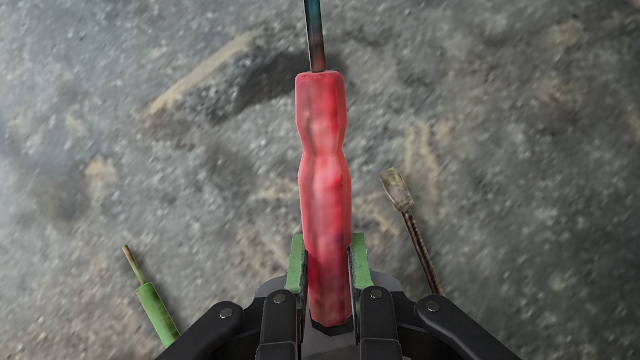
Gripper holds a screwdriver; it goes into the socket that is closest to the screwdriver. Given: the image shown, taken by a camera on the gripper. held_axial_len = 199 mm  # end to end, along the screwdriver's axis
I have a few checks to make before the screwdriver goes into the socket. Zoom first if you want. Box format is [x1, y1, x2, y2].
[240, 160, 430, 350]
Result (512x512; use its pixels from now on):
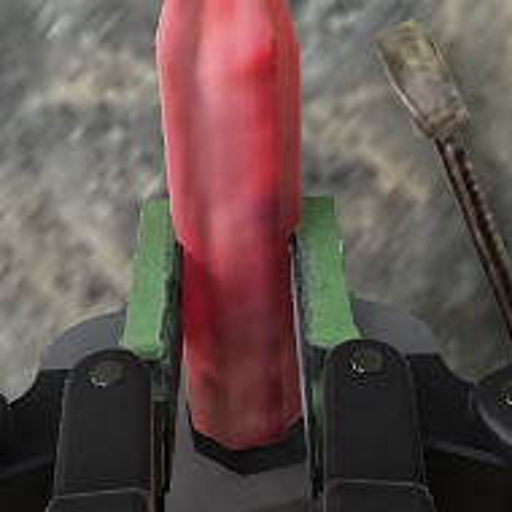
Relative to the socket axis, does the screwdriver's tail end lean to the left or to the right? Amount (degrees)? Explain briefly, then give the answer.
Leading end at (246, 408)
50 mm back along its center line: (232, 201)
If it were straight, that would be at (215, 205)
The difference has a component of 17.8 px to the right
At about 5.64 px/mm, that's 17.8 / 5.64 = 3.2 mm
Its tail end leans asin(3.2 / 50) = 4° that way, so its leading end points to the left
Answer: 4° right
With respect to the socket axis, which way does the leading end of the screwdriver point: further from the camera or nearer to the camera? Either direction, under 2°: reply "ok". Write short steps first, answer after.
If it were straight, the screwdriver would be seen about 42° from end-on
It's seen about 43° from end-on
Its tail end leans 43 - 42 = 1° further from the camera, so its leading end points nearer to the camera
Answer: ok
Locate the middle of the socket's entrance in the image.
(257, 411)
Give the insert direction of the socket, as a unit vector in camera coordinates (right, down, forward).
[0.12, 0.90, 0.42]
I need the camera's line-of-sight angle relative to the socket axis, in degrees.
42
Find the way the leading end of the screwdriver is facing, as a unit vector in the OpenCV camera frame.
[0.06, 0.91, 0.41]
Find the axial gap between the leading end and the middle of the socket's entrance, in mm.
1.9
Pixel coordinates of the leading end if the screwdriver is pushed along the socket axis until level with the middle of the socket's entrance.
(247, 415)
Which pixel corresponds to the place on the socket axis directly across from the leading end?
(256, 404)
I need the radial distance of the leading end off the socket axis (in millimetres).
2.4
